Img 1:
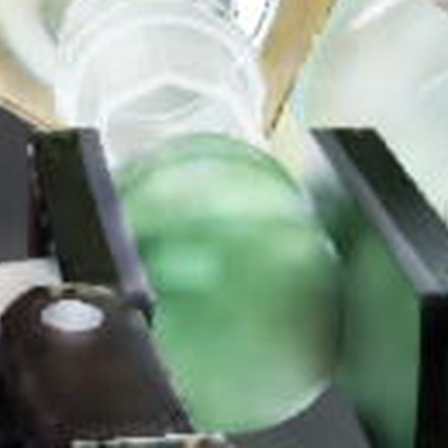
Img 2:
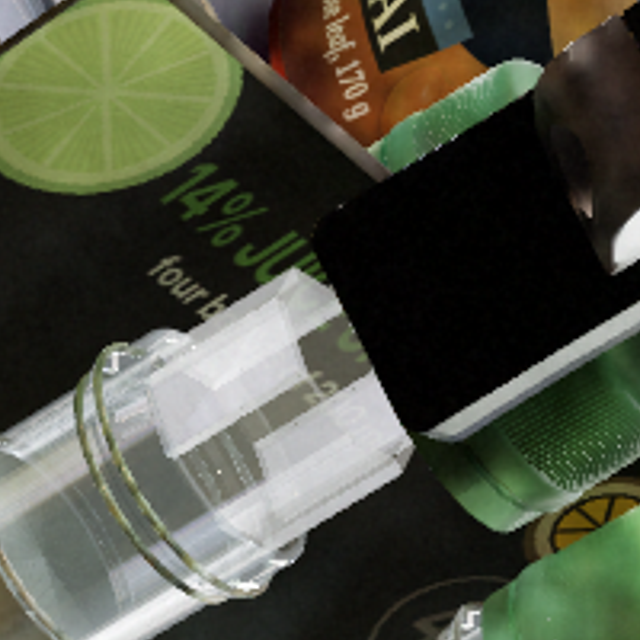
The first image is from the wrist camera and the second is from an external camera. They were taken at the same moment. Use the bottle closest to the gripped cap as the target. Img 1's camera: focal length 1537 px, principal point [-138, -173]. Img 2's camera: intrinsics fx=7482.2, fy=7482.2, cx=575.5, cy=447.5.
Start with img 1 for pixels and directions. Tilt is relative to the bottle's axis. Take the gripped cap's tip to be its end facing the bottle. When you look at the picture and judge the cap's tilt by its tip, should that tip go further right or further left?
The tip should go further right.
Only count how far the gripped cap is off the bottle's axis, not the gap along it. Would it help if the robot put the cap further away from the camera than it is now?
No
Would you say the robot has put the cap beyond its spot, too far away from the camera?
Yes
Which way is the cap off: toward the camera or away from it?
Away from the camera, 7 mm.
